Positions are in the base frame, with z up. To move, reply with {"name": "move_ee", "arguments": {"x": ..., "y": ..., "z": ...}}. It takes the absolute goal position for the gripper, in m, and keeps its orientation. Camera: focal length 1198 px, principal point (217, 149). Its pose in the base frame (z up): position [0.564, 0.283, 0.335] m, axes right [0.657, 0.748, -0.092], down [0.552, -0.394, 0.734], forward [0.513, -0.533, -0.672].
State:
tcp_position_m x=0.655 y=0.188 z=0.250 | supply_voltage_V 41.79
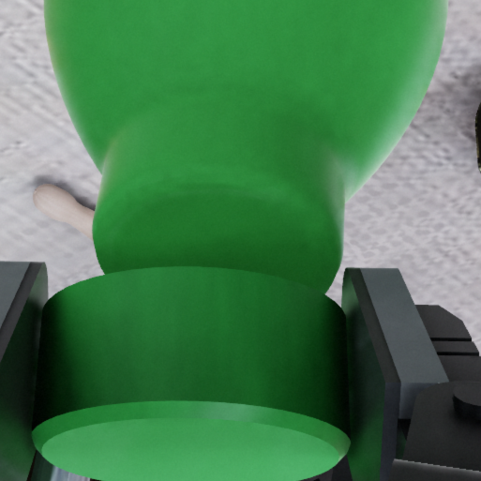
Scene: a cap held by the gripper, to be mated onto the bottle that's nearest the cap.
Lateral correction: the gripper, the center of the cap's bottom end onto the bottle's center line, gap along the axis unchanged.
{"name": "move_ee", "arguments": {"x": 0.653, "y": 0.192, "z": 0.250}}
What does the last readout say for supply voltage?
41.79 V
